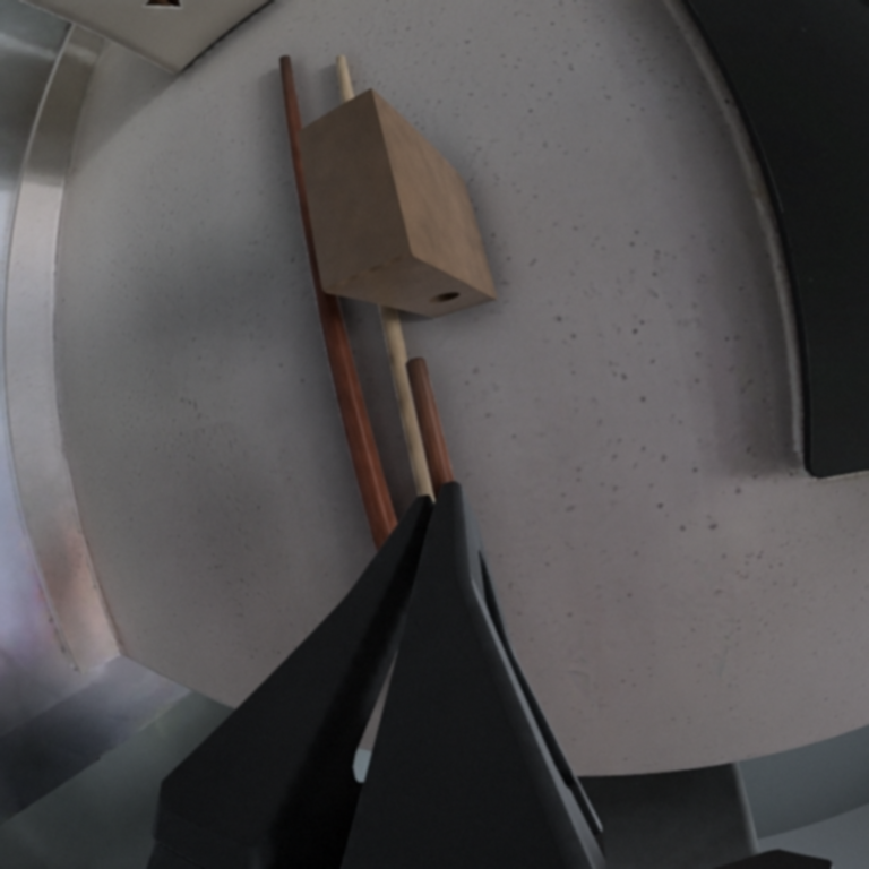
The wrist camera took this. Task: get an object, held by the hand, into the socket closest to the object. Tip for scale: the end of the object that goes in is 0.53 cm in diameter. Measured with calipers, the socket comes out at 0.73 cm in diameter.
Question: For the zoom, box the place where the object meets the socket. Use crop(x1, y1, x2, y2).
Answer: crop(330, 270, 550, 490)
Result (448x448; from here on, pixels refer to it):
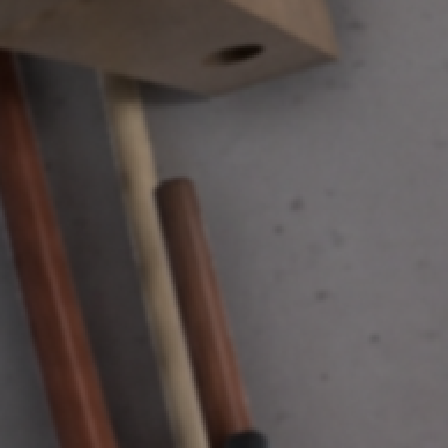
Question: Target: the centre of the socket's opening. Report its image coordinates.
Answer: (232, 55)
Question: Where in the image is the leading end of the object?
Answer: (171, 180)
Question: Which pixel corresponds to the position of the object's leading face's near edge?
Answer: (169, 178)
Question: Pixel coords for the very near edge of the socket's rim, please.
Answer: (232, 46)
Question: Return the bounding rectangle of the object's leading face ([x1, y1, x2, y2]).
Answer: [150, 175, 192, 186]
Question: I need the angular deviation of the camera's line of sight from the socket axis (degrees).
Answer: 75 degrees
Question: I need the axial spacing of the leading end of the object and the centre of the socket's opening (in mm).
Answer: 12.5 mm
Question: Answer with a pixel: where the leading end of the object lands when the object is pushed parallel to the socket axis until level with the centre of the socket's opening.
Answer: (147, 72)
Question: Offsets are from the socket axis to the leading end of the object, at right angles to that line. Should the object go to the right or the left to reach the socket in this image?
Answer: The right
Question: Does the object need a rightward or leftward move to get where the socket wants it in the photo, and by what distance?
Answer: Rightward, 9.7 mm
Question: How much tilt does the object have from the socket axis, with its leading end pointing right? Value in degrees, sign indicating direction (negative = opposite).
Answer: 0
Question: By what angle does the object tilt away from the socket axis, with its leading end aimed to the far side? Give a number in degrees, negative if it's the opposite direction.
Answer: 0
